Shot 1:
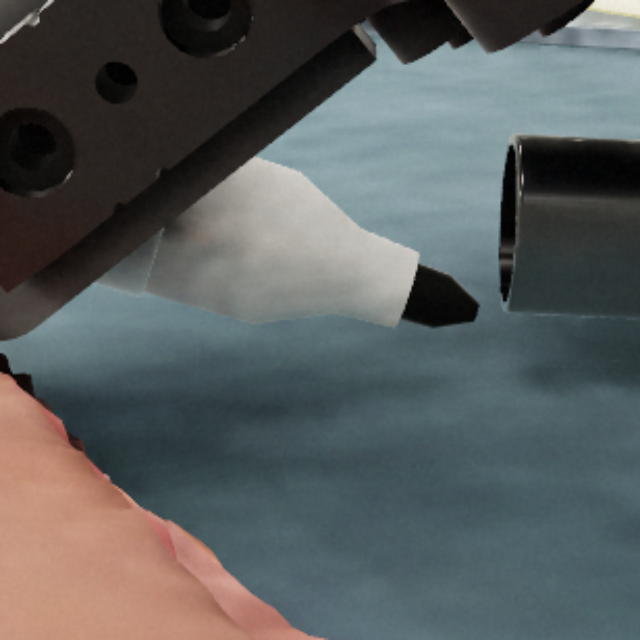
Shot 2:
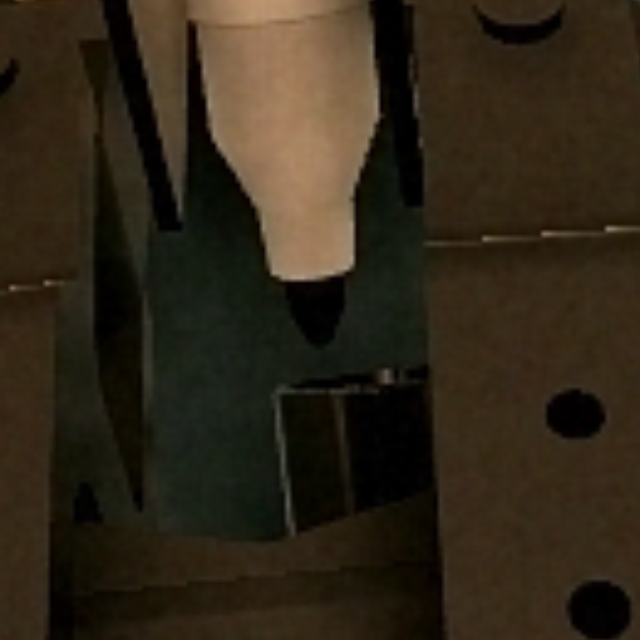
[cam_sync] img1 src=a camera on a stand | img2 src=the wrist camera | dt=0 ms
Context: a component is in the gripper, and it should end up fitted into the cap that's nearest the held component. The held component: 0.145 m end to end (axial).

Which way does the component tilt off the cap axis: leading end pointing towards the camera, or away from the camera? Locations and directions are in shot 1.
Away
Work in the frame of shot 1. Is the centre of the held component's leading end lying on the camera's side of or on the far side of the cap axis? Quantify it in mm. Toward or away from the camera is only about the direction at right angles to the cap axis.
Camera's side, 2.2 mm
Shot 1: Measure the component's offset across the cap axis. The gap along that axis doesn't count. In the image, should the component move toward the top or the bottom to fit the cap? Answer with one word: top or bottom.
top
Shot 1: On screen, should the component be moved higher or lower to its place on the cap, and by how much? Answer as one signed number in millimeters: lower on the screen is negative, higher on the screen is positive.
+7.4 mm
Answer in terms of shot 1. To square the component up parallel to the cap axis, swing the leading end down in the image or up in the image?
Up
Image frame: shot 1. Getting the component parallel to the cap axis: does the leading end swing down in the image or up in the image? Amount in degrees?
Up, 15°
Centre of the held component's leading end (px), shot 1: (476, 312)
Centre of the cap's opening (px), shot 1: (508, 223)
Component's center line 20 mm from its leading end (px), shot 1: (240, 236)
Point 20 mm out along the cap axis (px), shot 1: (263, 212)
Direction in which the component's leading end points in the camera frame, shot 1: [0.94, 0.30, 0.14]
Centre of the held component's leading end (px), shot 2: (321, 343)
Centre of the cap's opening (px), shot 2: (373, 377)
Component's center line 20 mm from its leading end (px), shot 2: (291, 86)
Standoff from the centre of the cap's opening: 2.5 mm
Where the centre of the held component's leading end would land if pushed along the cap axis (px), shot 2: (325, 376)
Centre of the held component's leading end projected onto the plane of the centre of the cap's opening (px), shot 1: (506, 313)
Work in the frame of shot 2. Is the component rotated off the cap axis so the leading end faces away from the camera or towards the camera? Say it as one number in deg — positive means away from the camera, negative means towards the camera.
+16
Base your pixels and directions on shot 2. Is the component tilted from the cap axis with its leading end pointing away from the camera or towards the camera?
Away
